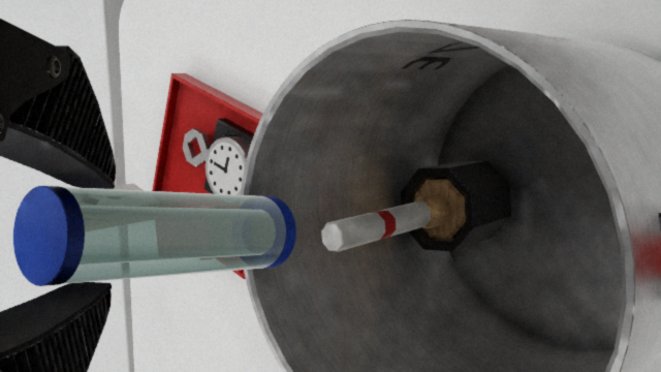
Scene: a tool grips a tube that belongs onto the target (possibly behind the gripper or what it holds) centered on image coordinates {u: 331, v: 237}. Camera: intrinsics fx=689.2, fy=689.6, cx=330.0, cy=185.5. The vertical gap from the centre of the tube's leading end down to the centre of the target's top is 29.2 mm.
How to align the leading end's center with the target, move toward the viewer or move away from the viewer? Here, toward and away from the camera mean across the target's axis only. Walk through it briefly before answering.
Leading end at x=268, y=231, target at x=331, y=237
Gap along the axis ≈ 29.2 mm
Pushed straight on, it lands at x=318, y=220
Its miss has a component of 8.4 px away from the viewer
Scale that way ≈ 1.76 px/mm
Offset = 8.4 / 1.76 = 4.8 mm
Answer: Toward
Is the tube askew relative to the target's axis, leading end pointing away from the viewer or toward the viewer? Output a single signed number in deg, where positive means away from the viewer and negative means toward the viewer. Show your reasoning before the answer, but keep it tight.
Leading end at x=268, y=231
50 mm back along its center line: x=168, y=233
If it were straight, that would be at x=162, y=256
The difference has a component of 9.4 px toward the viewer
At about 1.75 px/mm, that's 9.4 / 1.75 = 5.4 mm
Its rear end leans asin(5.4 / 50) = 6° that way, so its leading end points away from the viewer
Answer: 6
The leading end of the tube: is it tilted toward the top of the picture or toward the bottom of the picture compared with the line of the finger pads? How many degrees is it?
Up, 1 deg
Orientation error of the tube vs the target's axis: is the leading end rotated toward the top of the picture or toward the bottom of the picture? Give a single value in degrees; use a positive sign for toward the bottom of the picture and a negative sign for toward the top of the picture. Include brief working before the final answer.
Leading end at x=268, y=231
50 mm back along its center line: x=168, y=233
If it were straight, that would be at x=162, y=256
The difference has a component of 20.4 px toward the top of the picture
At about 2.99 px/mm, that's 20.4 / 2.99 = 6.8 mm
Its rear end leans asin(6.8 / 50) = 8° that way, so its leading end points toward the bottom of the picture
Answer: 8
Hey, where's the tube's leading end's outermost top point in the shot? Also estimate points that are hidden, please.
x=263, y=196
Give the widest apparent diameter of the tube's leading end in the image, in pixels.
72 px
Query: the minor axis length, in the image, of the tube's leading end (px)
54 px
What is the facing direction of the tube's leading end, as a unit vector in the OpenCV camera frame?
[0.60, 0.04, 0.80]
